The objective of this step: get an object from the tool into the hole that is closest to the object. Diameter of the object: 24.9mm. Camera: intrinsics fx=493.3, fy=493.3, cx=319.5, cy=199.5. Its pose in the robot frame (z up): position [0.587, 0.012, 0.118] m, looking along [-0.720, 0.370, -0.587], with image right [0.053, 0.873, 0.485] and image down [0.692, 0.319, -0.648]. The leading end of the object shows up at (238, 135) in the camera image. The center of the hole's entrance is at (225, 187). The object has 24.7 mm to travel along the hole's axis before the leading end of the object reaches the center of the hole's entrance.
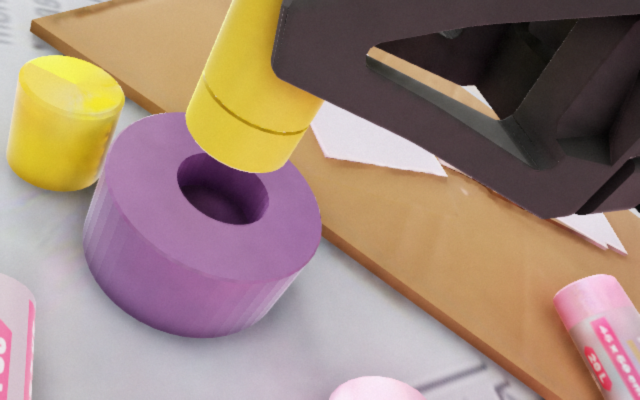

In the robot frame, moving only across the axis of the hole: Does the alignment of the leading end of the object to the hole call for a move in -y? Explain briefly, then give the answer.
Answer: Move right ≈ 3.3 mm, along [0.24, 0.97, 0.00]
Move away from the camera ≈ 10.5 mm, along [-0.97, 0.24, 0.00]
y: 3.3 × 0.97 + 10.5 × 0.24 = 5.7 mm
Answer: No
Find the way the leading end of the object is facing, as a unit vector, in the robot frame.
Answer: [-0.01, 0.01, -1.00]
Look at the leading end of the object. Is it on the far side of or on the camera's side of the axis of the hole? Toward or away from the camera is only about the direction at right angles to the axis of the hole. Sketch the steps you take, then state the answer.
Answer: Leading end at (238, 135), hole at (225, 187)
Gap along the axis ≈ 24.7 mm
Pushed straight in, it lands at (201, 204)
Its miss has a component of 26.6 px towards the camera
Scale that way ≈ 2.52 px/mm
Offset = 26.6 / 2.52 = 10.6 mm
Answer: Camera's side
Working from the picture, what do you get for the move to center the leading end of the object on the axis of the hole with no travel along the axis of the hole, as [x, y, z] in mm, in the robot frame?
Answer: [-9.5, 5.6, 0.0]
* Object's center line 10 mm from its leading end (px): (255, 102)
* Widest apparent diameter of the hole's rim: 99 px
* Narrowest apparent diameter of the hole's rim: 62 px
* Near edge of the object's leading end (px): (220, 165)
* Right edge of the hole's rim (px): (267, 209)
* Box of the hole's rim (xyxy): [177, 153, 268, 224]
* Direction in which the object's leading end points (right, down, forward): [-0.48, 0.64, 0.60]
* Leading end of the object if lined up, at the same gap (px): (262, 120)
